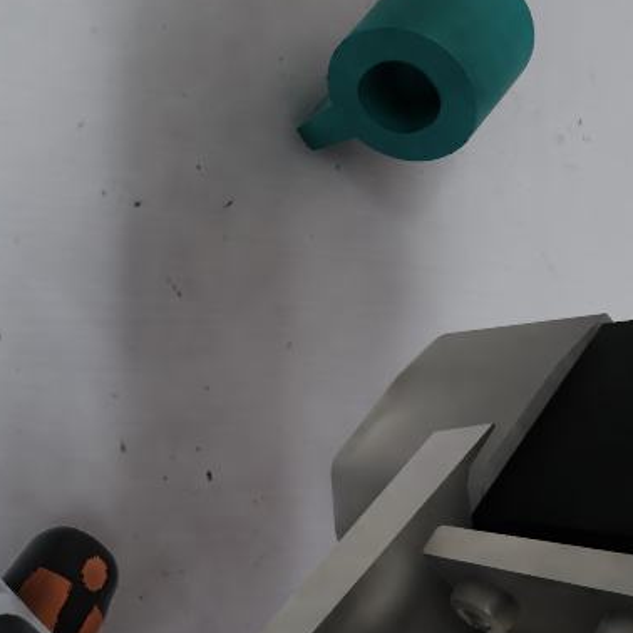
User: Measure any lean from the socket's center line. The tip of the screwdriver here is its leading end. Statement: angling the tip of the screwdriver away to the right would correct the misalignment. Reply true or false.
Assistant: true
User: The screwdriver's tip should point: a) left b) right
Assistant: b
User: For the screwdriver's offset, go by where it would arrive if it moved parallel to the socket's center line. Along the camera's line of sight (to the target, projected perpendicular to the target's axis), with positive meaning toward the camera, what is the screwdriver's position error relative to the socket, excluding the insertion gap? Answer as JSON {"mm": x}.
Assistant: {"mm": 15.7}
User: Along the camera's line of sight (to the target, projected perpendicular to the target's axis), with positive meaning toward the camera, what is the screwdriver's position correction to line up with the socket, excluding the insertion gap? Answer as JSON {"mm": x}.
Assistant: {"mm": -15.7}
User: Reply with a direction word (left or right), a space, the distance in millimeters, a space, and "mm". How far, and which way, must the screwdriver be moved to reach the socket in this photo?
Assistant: left 11.8 mm
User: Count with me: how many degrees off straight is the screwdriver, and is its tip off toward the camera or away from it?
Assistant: 21 degrees, away from the camera.
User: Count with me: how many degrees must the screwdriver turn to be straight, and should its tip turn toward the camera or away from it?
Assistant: 21 degrees, toward the camera.
